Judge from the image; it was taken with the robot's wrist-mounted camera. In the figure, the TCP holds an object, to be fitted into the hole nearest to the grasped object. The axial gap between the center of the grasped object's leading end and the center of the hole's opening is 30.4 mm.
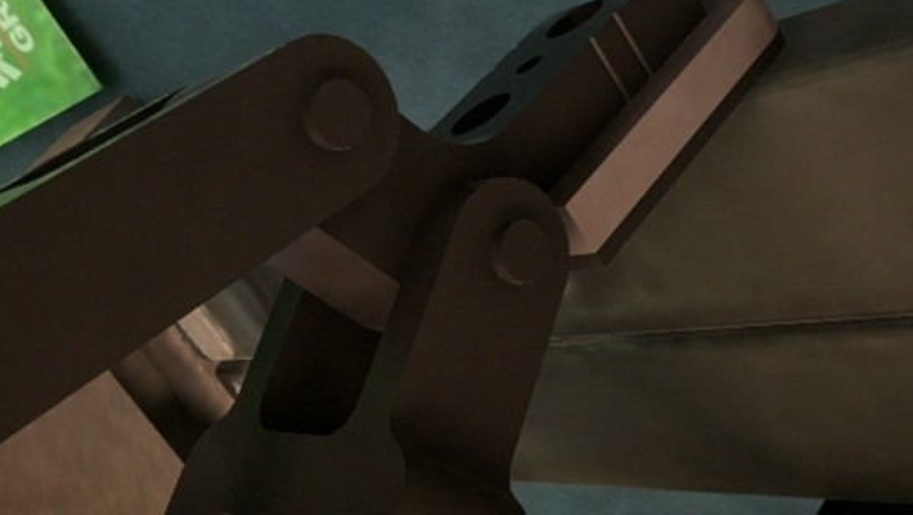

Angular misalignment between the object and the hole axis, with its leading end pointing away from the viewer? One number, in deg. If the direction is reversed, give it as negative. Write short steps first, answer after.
Leading end at (227, 343)
50 mm back along its center line: (379, 329)
If it were straight, that would be at (389, 327)
The difference has a component of 9.6 px toward the viewer
At about 4.58 px/mm, that's 9.6 / 4.58 = 2.1 mm
Its back end leans asin(2.1 / 50) = 2° that way, so its leading end points away from the viewer
=> 2
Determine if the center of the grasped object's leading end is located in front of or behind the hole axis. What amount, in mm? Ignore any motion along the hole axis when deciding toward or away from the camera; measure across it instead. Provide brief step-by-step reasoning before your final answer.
Leading end at (227, 343), hole at (158, 370)
Gap along the axis ≈ 30.4 mm
Pushed straight in, it lands at (152, 350)
Its miss has a component of 4.7 px toward the viewer
Scale that way ≈ 4.06 px/mm
Offset = 4.7 / 4.06 = 1.2 mm
=> 1.2 mm in front
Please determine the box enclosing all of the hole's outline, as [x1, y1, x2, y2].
[47, 241, 258, 496]
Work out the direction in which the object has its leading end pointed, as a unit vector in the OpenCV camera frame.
[-0.60, 0.13, 0.79]
